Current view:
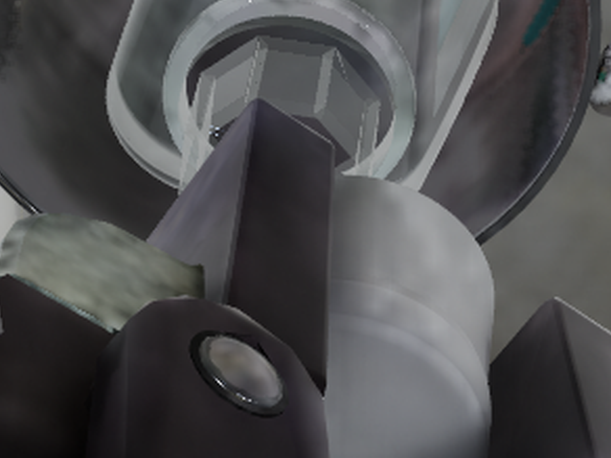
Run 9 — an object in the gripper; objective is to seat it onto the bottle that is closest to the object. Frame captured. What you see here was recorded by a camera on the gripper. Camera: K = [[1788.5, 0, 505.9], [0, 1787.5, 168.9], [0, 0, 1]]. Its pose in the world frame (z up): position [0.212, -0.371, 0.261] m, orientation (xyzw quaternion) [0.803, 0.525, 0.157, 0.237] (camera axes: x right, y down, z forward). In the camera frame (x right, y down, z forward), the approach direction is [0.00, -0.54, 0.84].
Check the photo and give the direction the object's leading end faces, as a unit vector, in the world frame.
[0.02, 0.02, -1.00]
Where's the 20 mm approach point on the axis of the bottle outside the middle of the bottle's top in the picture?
(249, 315)
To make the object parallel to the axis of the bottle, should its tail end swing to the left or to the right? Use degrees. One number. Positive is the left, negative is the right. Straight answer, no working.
-1.4
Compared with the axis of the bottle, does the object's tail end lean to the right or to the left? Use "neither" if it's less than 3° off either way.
neither
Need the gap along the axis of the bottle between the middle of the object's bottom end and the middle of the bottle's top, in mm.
20 mm
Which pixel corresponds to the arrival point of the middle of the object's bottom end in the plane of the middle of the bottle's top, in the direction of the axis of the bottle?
(366, 156)
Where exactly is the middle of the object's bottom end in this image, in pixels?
(350, 293)
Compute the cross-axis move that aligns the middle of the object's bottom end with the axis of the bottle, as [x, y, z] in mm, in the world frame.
[-1.1, -8.6, 0.0]
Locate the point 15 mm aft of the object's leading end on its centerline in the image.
(331, 416)
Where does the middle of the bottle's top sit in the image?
(275, 179)
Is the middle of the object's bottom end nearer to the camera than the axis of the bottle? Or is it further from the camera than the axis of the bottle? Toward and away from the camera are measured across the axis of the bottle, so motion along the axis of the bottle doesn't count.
Nearer
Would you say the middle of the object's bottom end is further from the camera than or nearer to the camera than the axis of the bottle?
Nearer
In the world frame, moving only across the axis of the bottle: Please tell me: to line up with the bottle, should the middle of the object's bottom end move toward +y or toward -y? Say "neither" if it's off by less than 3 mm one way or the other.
-y
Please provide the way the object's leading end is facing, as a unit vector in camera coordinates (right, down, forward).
[0.02, -0.54, 0.84]
